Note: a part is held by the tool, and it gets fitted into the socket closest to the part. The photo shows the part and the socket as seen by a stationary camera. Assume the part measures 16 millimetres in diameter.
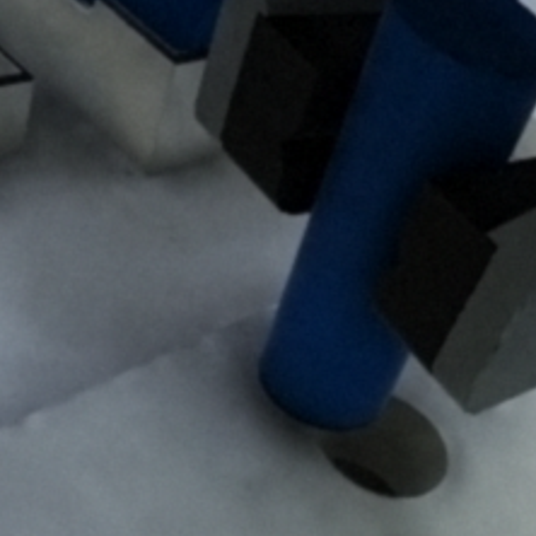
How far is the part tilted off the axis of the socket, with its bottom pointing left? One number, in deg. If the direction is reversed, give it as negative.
-1

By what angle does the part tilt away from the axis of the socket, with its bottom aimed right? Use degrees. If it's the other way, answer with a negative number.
+1

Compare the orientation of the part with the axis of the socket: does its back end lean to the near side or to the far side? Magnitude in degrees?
4° to the near side

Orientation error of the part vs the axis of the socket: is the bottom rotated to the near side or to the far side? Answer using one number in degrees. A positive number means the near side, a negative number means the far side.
-4

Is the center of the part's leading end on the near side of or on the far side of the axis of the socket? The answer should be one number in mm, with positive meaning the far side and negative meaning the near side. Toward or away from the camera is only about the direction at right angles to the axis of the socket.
+2.9

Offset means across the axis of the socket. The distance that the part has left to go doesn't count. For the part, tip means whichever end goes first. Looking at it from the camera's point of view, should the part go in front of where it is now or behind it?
front
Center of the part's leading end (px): [322, 381]
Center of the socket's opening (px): [383, 440]
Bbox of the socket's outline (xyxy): [316, 389, 447, 495]
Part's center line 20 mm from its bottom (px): [375, 258]
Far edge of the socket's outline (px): [402, 399]
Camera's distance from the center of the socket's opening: 12.9 cm
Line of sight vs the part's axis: 46°
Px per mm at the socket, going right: 8.4
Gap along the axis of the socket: 1.3 mm
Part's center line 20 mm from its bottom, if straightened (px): [382, 255]
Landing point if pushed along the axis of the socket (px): [318, 389]
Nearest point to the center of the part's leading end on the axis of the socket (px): [387, 433]
